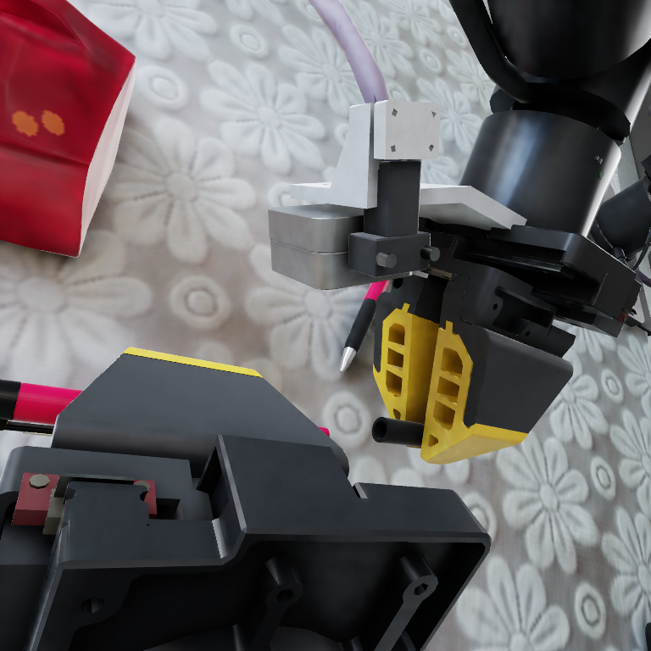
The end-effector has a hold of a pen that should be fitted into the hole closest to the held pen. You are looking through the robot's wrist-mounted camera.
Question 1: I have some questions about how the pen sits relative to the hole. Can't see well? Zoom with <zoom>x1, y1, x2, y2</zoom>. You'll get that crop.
<zoom>280, 390, 410, 520</zoom>
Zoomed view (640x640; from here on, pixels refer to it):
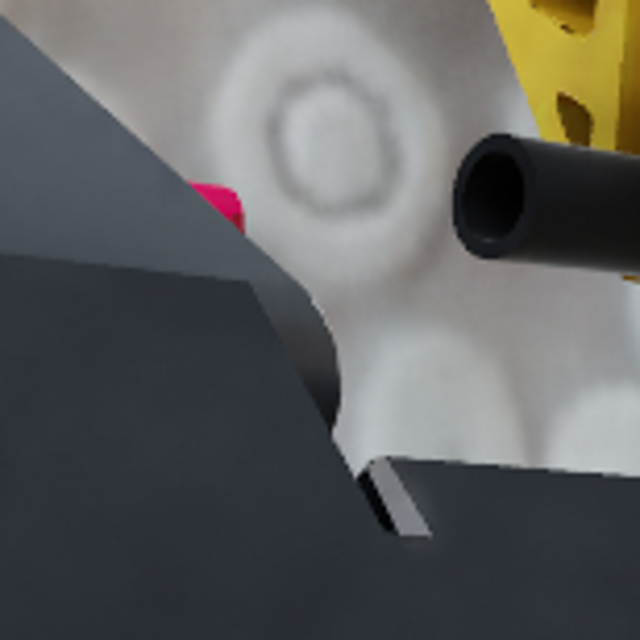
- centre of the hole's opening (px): [492, 195]
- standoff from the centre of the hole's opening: 30.4 mm

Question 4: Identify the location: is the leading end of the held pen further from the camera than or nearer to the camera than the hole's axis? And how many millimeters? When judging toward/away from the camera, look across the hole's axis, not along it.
nearer, 3.3 mm

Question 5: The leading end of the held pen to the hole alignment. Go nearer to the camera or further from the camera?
further

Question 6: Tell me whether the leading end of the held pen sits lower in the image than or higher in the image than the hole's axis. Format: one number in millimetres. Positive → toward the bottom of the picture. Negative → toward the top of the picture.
+5.9

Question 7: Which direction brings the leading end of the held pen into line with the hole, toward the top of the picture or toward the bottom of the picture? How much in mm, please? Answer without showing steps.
up, 5.9 mm
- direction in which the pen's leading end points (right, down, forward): [0.85, 0.21, 0.48]

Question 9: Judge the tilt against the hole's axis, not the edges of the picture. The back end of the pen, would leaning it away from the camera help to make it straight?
No

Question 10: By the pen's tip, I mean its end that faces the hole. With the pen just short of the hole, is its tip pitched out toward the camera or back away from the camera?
Out toward the camera
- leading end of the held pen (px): [219, 237]
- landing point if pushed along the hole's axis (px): [513, 271]
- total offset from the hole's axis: 6.8 mm
